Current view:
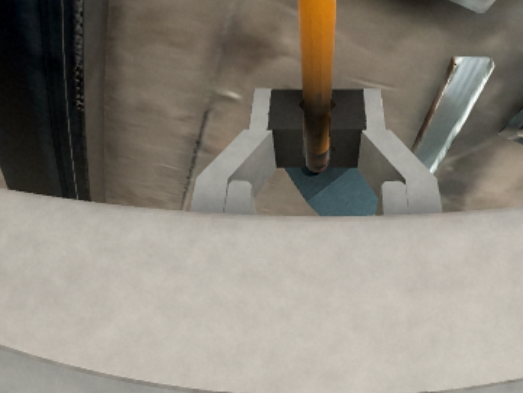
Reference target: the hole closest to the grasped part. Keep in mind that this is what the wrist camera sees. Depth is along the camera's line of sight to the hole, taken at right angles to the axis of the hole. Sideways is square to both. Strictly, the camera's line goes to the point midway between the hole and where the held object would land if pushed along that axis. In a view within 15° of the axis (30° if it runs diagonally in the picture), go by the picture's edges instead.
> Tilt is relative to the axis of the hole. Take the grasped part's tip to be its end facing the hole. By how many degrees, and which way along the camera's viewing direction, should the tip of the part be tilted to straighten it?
24° toward the camera

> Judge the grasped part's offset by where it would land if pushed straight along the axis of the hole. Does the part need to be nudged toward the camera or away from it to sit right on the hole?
Away from it

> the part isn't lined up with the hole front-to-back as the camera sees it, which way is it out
forward, toward the camera

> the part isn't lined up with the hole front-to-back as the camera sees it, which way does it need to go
back, away from the camera

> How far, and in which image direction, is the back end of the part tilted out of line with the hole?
14° to the right

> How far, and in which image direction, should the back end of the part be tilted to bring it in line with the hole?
14° to the left

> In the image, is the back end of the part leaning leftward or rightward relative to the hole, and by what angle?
Rightward, 14°

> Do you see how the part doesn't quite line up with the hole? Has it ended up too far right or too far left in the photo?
It's ended up too far right.

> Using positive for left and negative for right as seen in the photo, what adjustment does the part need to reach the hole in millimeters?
+1 mm

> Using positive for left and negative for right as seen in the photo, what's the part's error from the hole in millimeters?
-1 mm
